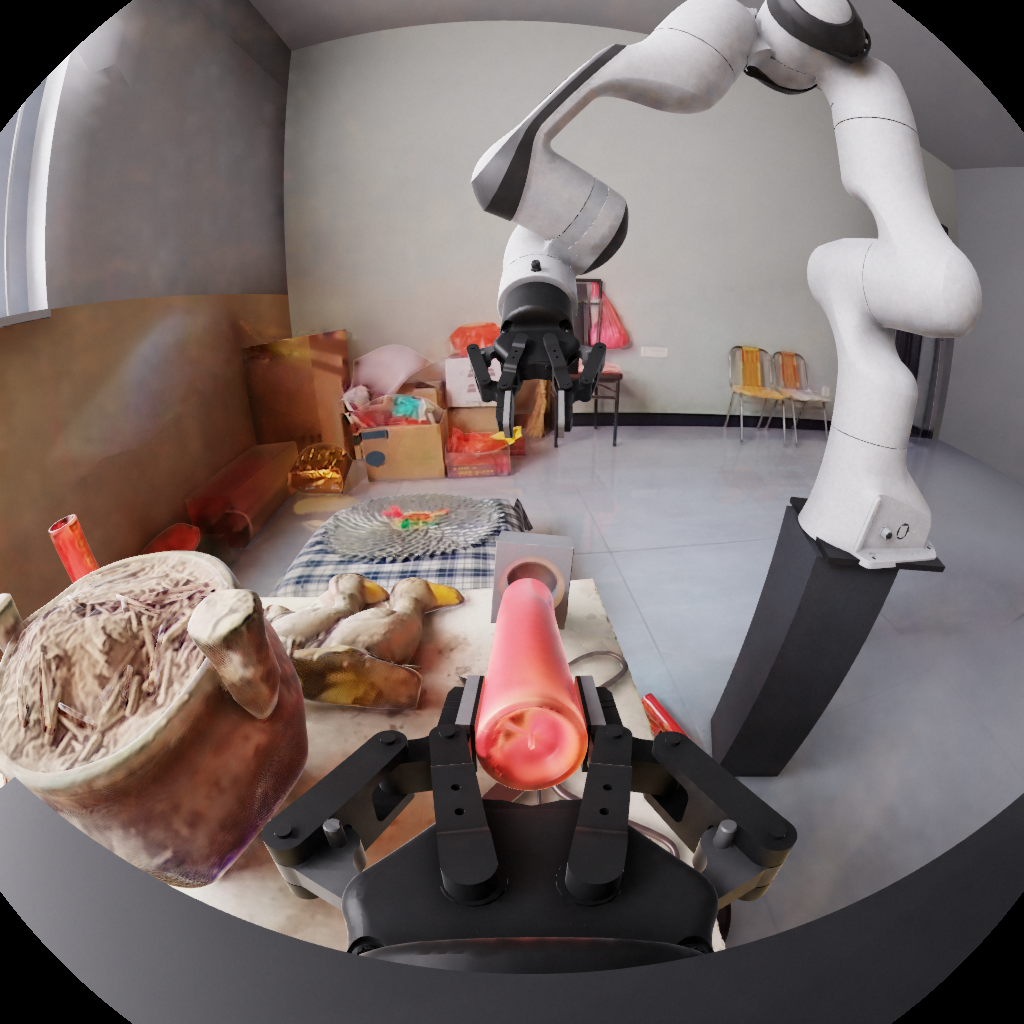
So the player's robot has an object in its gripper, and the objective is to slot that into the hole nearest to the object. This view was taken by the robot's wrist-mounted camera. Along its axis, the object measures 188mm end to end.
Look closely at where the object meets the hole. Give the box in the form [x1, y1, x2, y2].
[430, 510, 660, 740]
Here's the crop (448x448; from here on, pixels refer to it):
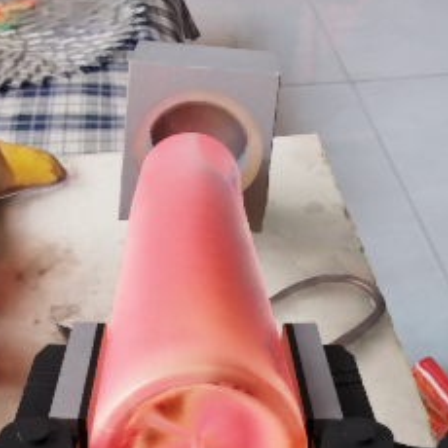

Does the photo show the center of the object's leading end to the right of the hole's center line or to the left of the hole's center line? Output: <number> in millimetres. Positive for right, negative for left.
-1.6

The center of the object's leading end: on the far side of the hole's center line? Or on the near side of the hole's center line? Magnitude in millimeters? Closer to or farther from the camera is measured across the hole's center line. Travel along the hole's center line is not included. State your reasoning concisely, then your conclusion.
Leading end at x=190, y=179, hole at x=197, y=149
Gap along the axis ≈ 4.4 mm
Pushed straight in, it lands at x=190, y=175
Its miss has a component of 26.4 px to the far side
Scale that way ≈ 2.48 px/mm
Offset = 26.4 / 2.48 = 10.6 mm
=> far side, 10.6 mm

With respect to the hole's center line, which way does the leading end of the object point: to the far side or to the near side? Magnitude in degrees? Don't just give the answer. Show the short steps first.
If it were straight, the object would be seen about 21° from end-on
It's seen about 15° from end-on
Its rear end leans 21 - 15 = 6° to the near side, so its leading end points to the far side
=> far side, 6 deg

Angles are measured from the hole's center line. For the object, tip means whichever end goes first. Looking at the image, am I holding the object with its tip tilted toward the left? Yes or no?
Yes

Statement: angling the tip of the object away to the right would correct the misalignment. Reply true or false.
true

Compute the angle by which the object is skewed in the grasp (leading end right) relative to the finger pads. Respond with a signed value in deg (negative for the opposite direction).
-1

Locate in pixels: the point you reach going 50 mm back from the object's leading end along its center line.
x=192, y=218

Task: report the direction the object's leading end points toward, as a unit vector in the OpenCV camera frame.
[0.02, -0.05, 1.00]
